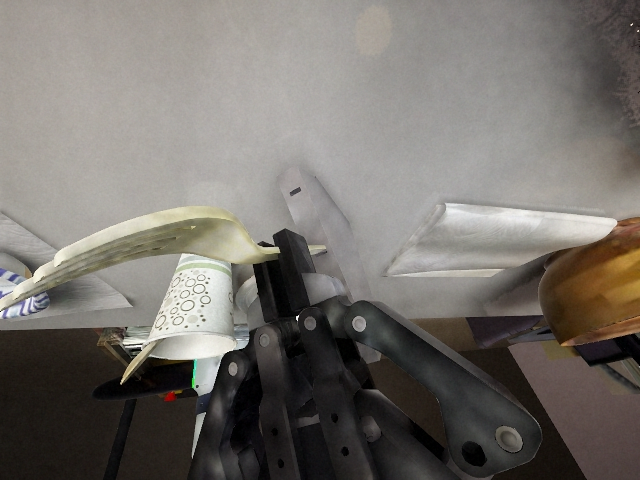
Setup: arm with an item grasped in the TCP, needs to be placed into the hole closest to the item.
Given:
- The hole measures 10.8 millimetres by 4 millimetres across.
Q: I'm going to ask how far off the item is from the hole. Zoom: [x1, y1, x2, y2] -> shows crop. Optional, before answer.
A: [270, 200, 370, 300]
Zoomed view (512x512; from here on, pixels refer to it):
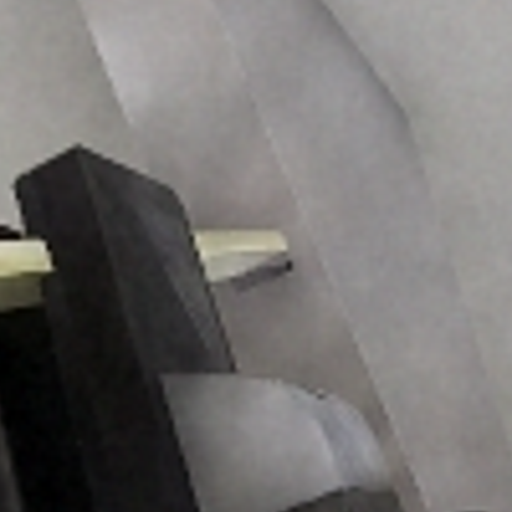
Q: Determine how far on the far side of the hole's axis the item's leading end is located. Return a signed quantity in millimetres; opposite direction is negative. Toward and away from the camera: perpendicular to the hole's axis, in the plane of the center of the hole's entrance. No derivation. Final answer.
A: -4.1
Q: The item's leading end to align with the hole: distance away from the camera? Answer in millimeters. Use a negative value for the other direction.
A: 4.1
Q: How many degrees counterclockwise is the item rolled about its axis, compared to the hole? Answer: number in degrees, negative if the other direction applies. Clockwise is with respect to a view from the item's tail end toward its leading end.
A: 3.3
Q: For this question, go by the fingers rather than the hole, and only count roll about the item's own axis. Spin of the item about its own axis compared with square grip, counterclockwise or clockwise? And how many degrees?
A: 2.1° counterclockwise
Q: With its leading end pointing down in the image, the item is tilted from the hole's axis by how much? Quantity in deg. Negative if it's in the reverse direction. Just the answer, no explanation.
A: 0.5
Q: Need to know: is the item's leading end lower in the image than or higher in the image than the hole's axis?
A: Higher
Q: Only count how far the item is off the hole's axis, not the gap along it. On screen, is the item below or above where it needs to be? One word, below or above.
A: above
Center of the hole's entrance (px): (260, 270)
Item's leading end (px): (257, 253)
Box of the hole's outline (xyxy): [225, 244, 295, 295]
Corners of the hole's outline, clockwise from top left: (225, 271), (285, 244), (295, 268), (235, 295)
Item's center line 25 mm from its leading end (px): (196, 259)
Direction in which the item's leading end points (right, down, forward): [0.31, 0.01, 0.95]
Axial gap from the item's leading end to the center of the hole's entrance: 12.0 mm
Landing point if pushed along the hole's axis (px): (282, 250)
